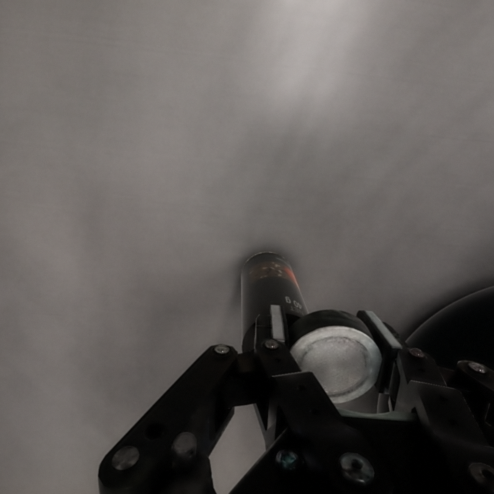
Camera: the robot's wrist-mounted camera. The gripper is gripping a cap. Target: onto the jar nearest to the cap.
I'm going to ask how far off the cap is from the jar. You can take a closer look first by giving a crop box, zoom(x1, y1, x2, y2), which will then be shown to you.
zoom(240, 230, 480, 470)
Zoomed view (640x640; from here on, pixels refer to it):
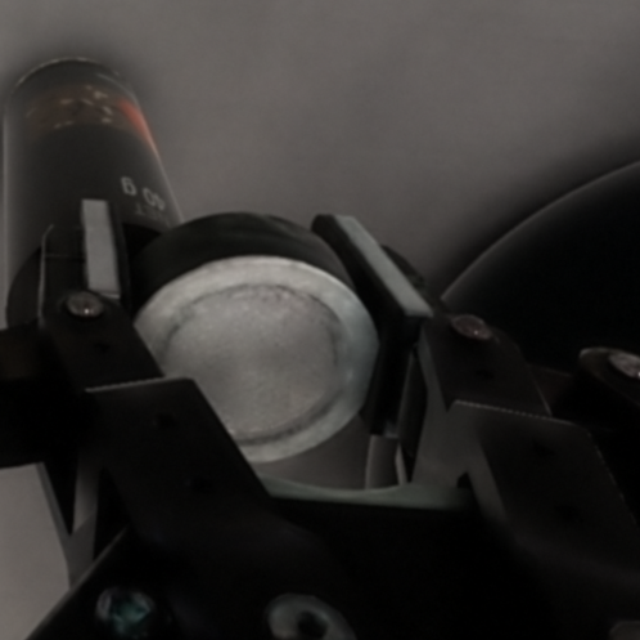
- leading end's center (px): (230, 313)
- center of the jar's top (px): (108, 311)
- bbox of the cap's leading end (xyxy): [111, 212, 350, 405]
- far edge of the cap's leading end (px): (253, 402)
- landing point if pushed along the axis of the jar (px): (205, 252)
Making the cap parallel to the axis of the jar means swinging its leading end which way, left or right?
left
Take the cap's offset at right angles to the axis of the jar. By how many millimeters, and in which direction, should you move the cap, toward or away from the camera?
7.5 mm away from the camera
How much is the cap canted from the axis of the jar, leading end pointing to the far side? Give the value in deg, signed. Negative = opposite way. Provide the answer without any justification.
-1
